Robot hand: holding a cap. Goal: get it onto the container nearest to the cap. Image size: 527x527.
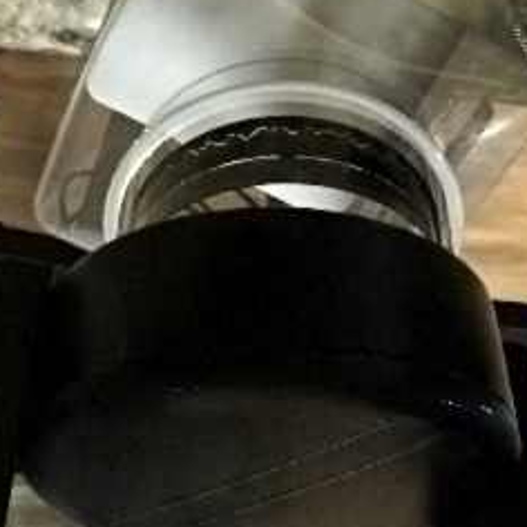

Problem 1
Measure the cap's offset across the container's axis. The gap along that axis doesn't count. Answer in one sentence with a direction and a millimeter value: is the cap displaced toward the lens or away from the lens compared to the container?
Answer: It is displaced 7.5 mm toward the lens.
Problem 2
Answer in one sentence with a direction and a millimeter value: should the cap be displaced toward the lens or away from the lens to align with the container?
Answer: It should be displaced 7.5 mm away from the lens.
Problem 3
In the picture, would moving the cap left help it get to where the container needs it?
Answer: No
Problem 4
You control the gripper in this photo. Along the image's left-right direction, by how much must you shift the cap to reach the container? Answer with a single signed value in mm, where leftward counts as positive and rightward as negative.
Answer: -2.1 mm
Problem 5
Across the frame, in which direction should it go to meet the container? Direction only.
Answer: right
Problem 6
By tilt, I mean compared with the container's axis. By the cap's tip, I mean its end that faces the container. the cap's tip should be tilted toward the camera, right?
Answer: no
